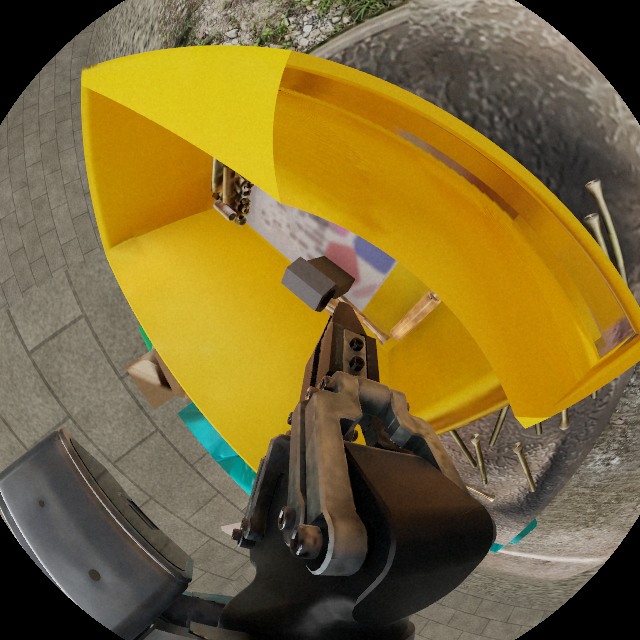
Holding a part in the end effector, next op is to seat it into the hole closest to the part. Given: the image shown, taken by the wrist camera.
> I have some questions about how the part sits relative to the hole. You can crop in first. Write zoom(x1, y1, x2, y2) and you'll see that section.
zoom(270, 250, 370, 350)
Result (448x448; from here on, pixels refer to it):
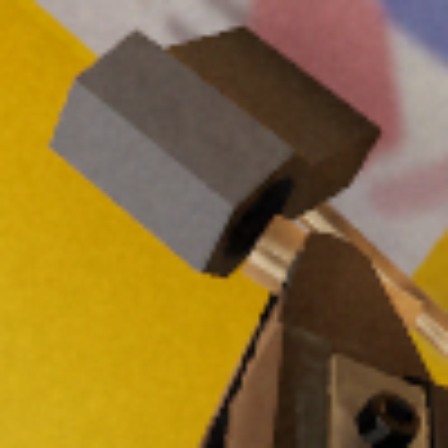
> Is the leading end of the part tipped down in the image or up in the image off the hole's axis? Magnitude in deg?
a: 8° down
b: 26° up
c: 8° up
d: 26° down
a
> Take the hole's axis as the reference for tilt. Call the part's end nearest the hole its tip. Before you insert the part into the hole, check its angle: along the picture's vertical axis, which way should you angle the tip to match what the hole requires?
Up
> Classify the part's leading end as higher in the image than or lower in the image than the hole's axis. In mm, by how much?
lower, 2.3 mm
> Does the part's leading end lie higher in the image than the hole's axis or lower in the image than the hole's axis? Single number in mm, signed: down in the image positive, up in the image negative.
2.3
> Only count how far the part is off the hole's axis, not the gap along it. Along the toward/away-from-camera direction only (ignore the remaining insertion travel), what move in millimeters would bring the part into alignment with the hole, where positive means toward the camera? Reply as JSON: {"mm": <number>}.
{"mm": 3.4}
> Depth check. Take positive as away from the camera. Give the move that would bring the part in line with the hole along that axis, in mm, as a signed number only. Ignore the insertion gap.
-3.4
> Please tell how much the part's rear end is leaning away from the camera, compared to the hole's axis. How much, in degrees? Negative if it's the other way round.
12
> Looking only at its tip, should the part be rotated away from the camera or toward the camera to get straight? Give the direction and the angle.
Away from the camera, 12°
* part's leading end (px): (259, 243)
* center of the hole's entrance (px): (259, 218)
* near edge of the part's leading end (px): (258, 241)
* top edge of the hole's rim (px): (292, 177)
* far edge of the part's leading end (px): (260, 245)
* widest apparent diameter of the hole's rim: 103 px
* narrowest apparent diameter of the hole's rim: 29 px
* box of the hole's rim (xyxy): [224, 176, 294, 258]
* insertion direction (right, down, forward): [-0.74, -0.63, 0.25]
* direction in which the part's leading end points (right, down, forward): [-0.85, -0.53, 0.05]
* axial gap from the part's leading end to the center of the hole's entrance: 1.0 mm
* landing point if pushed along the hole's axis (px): (253, 238)
